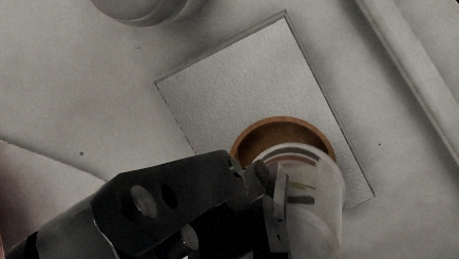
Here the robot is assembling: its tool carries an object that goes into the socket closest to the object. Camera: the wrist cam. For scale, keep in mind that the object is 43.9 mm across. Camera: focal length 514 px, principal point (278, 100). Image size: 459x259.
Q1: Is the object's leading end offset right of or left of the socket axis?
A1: right
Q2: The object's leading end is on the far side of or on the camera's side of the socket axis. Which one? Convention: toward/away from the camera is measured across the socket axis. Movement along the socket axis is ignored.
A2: far side
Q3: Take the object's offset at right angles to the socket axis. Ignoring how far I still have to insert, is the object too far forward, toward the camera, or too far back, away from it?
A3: It's too far back.
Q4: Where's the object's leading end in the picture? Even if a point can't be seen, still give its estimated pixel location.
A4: (294, 188)
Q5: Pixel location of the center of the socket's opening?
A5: (282, 168)
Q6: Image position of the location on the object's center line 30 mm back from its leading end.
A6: (288, 224)
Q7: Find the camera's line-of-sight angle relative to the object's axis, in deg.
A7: 27°
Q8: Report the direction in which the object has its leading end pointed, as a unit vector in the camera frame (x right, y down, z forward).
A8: [0.11, -0.29, 0.95]
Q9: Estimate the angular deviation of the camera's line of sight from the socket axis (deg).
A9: 22°
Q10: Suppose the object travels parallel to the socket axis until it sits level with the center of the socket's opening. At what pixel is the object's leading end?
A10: (294, 179)
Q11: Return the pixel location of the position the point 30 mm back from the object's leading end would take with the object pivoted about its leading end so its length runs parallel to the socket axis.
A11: (294, 221)
